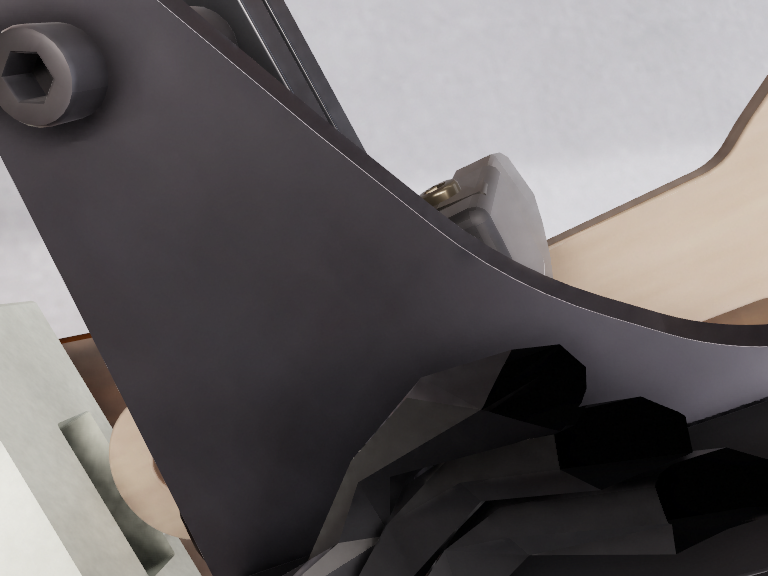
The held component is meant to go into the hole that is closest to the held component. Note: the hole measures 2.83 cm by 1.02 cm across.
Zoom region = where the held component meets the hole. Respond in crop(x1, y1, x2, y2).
crop(0, 256, 320, 576)
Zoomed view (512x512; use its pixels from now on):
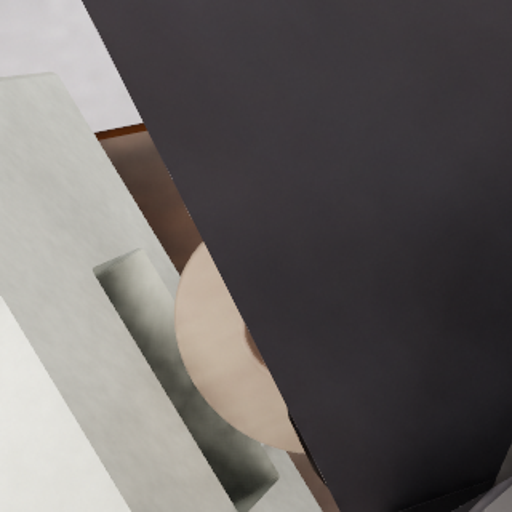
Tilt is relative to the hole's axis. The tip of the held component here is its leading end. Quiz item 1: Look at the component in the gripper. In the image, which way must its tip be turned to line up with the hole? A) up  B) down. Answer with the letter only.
B
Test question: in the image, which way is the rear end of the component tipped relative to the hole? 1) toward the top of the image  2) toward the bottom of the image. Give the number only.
2
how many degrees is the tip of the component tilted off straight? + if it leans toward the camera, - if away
-9°
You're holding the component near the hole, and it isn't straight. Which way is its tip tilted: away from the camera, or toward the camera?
away
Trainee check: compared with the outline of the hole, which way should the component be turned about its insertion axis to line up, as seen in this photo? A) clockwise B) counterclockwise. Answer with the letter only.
A
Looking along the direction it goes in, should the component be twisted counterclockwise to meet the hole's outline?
No.
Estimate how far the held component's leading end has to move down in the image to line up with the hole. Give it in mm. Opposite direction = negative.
0
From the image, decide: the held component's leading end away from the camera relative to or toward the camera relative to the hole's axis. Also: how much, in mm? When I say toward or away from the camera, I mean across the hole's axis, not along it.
Away, 2 mm
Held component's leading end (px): (207, 363)
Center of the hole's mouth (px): (189, 376)
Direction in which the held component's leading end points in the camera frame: [-0.88, 0.40, 0.27]
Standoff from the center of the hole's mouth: 1 mm
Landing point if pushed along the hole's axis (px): (196, 369)
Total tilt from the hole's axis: 12°
